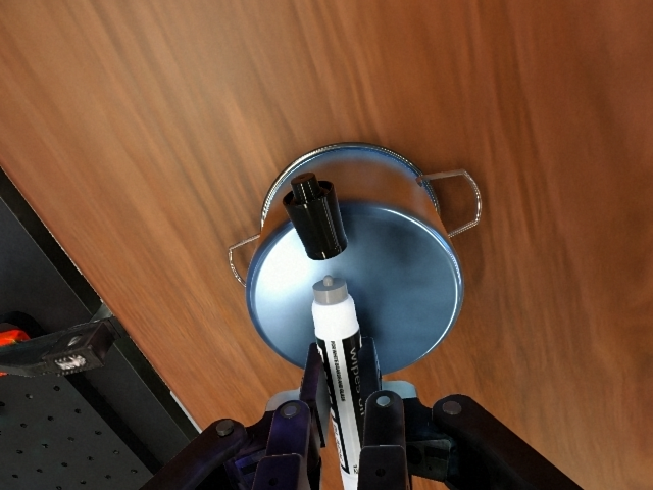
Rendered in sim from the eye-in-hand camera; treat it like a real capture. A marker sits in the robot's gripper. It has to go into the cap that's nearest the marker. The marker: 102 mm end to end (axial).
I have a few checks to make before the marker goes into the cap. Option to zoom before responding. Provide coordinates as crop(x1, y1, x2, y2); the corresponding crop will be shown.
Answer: crop(220, 210, 380, 370)
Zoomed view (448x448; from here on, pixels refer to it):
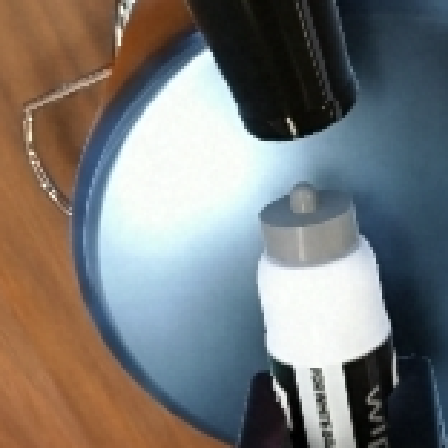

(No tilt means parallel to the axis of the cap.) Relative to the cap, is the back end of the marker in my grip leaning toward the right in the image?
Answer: No

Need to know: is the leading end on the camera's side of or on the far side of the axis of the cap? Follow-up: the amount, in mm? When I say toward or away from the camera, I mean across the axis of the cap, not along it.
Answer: 2 mm to the far side

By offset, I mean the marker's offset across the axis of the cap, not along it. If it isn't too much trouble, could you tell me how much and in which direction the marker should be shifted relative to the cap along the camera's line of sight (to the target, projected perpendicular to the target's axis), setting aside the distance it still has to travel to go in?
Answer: 2 mm toward the camera

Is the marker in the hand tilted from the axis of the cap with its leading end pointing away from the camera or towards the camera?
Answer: away

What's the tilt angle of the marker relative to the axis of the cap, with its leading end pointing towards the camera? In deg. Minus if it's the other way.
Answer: -11

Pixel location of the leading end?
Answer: (301, 182)

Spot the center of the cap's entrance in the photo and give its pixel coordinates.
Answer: (301, 108)

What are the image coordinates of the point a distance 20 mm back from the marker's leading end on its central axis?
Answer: (325, 315)

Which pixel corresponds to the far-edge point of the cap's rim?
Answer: (292, 84)

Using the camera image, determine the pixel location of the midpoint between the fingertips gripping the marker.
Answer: (349, 423)

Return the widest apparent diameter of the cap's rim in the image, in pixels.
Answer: 110

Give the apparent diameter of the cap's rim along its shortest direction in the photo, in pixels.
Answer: 52

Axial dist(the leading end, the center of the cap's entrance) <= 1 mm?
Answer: no

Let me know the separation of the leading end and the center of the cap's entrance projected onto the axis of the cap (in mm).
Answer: 12

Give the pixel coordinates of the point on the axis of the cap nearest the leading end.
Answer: (327, 181)

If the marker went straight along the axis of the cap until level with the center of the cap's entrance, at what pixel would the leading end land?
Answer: (275, 110)
